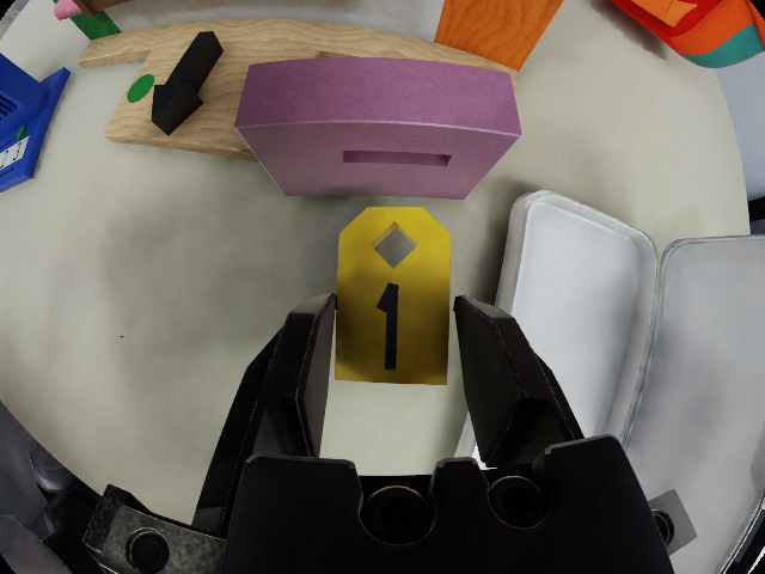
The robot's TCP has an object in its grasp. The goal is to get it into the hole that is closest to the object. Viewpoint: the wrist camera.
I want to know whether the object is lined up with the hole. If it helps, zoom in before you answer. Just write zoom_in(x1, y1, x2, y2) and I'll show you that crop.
zoom_in(230, 90, 550, 410)
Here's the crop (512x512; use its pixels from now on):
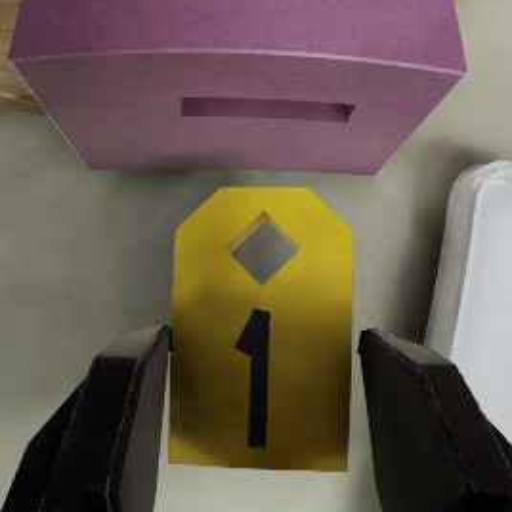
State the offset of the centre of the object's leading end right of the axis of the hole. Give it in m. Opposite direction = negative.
0.000
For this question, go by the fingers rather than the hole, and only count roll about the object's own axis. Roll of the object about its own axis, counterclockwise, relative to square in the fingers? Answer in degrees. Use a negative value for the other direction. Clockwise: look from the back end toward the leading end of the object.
+9
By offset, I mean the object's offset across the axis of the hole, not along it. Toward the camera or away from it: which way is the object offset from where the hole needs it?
Away
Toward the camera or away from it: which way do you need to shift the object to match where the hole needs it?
Toward
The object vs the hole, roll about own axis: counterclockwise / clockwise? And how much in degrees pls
9° counterclockwise
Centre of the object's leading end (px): x=265, y=191
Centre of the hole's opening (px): x=266, y=108
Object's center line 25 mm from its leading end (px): x=262, y=309
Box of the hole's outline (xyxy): [177, 97, 356, 122]
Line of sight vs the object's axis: 72°
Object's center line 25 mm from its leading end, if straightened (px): x=264, y=309
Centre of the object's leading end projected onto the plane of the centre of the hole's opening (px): x=265, y=114
